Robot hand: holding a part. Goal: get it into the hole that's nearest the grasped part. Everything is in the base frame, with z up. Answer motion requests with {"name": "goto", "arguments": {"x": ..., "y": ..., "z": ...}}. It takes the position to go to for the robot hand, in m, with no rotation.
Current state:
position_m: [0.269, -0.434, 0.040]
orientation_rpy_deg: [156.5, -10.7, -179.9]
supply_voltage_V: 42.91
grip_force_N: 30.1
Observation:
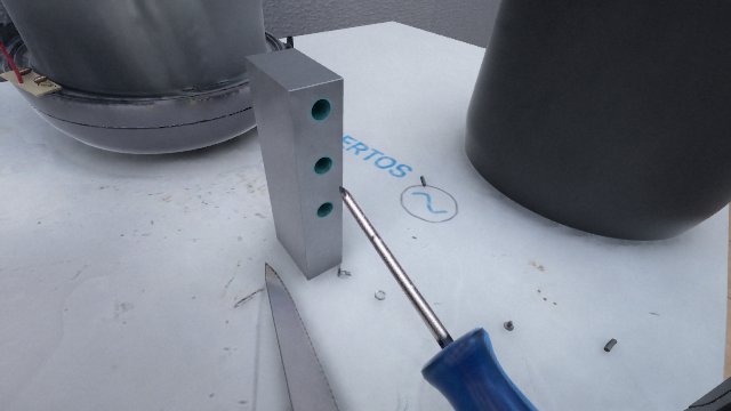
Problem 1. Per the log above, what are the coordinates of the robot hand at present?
[0.269, -0.434, 0.040]
